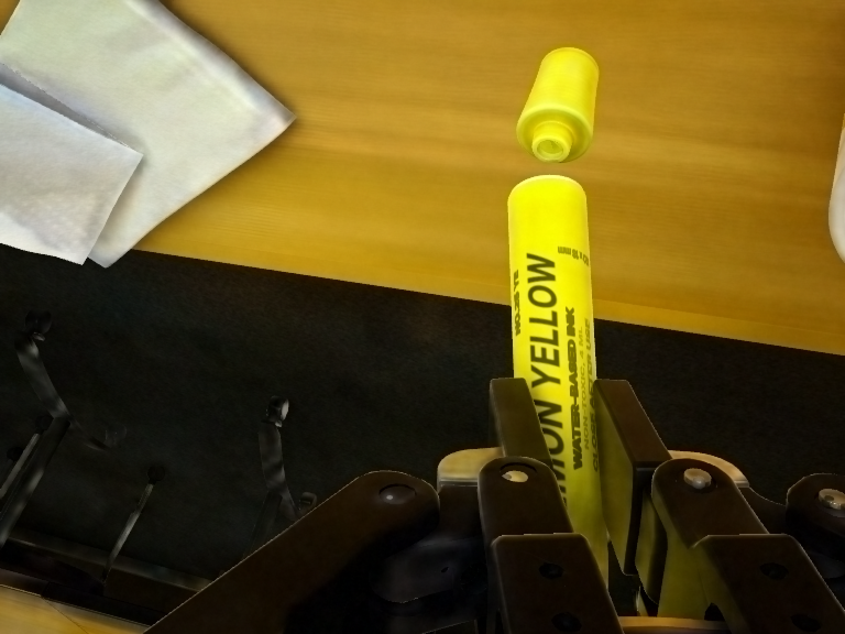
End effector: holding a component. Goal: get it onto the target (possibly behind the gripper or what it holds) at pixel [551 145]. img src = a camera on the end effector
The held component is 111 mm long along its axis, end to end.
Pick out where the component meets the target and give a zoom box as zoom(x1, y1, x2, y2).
zoom(450, 100, 650, 300)
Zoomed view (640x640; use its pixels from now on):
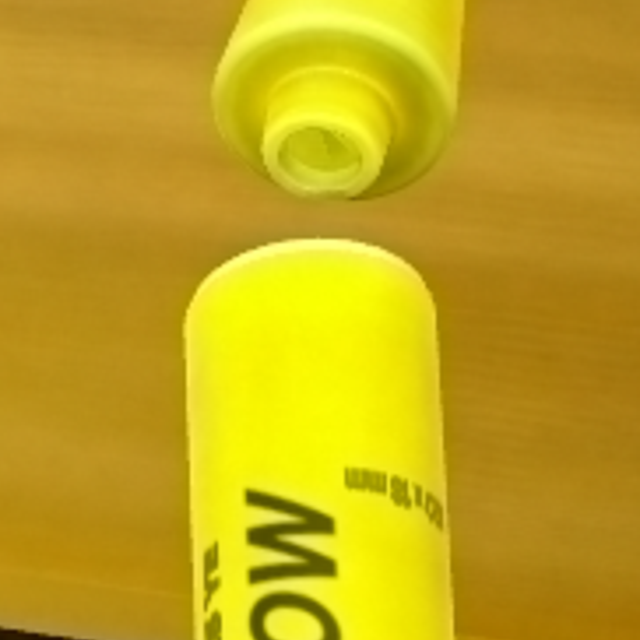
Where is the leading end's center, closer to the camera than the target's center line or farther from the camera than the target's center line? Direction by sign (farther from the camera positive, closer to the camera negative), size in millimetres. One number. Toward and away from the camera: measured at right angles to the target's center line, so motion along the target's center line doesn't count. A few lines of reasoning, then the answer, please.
Leading end at (308, 305), target at (323, 144)
Gap along the axis ≈ 13.0 mm
Pushed straight on, it lands at (337, 183)
Its miss has a component of 34.8 px farther from the camera
Scale that way ≈ 9.77 px/mm
Offset = 34.8 / 9.77 = 3.6 mm
Answer: 3.6
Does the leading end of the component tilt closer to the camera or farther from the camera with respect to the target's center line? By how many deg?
8° closer
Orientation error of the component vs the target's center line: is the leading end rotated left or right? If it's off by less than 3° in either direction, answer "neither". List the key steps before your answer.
Leading end at (308, 305)
20 mm back along its center line: (320, 541)
If it were straight, that would be at (259, 510)
The difference has a component of 67.2 px right
At about 14.35 px/mm, that's 67.2 / 14.35 = 4.7 mm
Its back end leans asin(4.7 / 20) = 14° that way, so its leading end points left
Answer: Left
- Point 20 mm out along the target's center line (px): (276, 336)
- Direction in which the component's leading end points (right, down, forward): [0.02, -0.90, 0.44]
